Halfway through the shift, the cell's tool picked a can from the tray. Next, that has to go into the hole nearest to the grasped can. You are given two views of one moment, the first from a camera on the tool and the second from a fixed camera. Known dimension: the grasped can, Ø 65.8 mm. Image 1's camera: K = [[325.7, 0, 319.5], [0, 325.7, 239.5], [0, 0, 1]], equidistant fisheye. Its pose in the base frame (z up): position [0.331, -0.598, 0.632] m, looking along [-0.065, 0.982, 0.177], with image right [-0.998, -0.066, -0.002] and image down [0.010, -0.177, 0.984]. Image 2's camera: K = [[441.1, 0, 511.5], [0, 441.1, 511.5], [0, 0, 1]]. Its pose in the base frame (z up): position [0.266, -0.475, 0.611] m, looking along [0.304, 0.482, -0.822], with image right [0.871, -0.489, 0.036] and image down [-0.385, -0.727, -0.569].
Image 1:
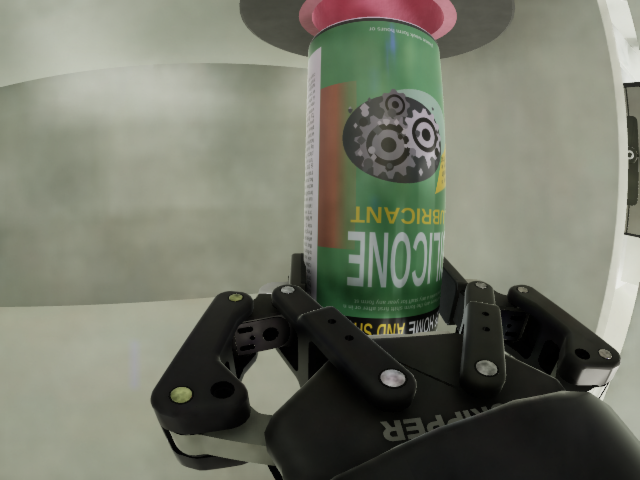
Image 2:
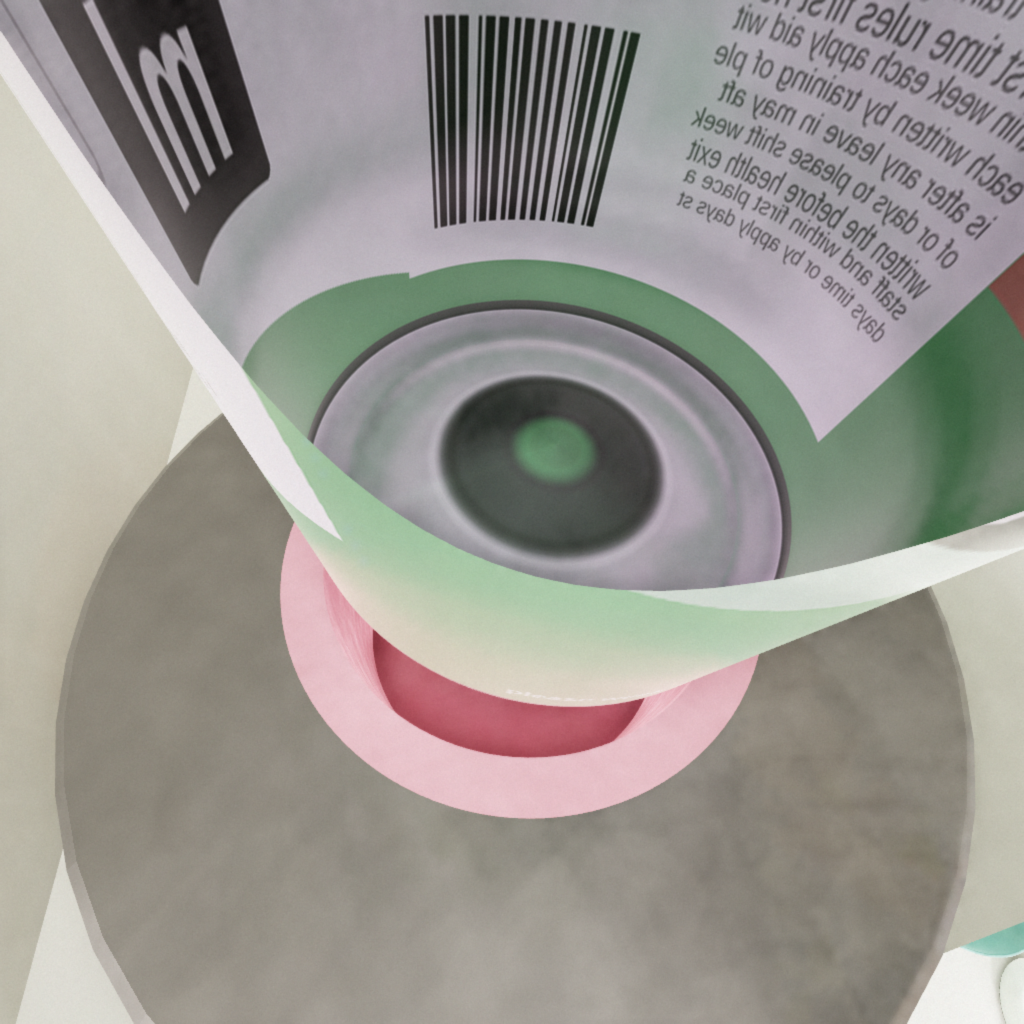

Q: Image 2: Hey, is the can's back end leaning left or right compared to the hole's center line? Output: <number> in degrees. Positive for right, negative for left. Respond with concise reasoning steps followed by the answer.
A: Leading end at [550, 465]
30 mm back along its center line: [610, 262]
If it were straight, that would be at [585, 247]
The difference has a component of 25.5 px right
At about 11.27 px/mm, that's 25.5 / 11.27 = 2.3 mm
Its back end leans asin(2.3 / 30) = 4° that way, so its leading end points left
Final answer: +4
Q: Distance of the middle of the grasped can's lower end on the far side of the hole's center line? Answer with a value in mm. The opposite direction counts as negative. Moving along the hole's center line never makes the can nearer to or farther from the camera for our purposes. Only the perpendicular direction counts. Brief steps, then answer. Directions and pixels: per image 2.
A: Image 2: leading end at [550, 465], hole at [525, 536]
Image 1: leading end at [373, 48], hole at [378, 20]
Let g be the gap along the axis, d the offset away from image 2's camera, and s the offset to the right in image 2
s ≈ 2.4 mm
In image 2 it looks 10.8 mm out along the axis: 0.53 g + 0.85 d - 0.02 s = 10.8
In image 1 it looks 15.2 mm out along the axis: 0.88 g + 0.29 d - 0.38 s = 15.2
Solving: g = 17.8 mm, d = 1.7 mm
Final answer: +1.7
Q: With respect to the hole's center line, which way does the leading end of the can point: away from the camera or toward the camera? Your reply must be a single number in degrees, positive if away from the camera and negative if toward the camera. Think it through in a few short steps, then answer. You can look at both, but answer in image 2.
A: If it were straight, the can would be seen about 41° from end-on
It's seen about 38° from end-on
Its back end leans 41 - 38 = 3° toward the camera, so its leading end points away from the camera
Final answer: +3
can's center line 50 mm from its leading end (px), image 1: [375, 140]
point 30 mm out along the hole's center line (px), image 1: [380, 70]
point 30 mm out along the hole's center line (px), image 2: [539, 407]
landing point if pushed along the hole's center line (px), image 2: [539, 530]
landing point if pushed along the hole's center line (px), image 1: [372, 19]
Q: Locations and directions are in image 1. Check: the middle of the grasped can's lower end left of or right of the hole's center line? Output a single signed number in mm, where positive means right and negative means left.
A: -2.9
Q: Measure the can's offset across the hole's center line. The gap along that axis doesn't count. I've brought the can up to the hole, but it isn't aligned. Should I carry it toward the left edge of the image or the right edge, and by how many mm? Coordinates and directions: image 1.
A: The right edge, 2.9 mm
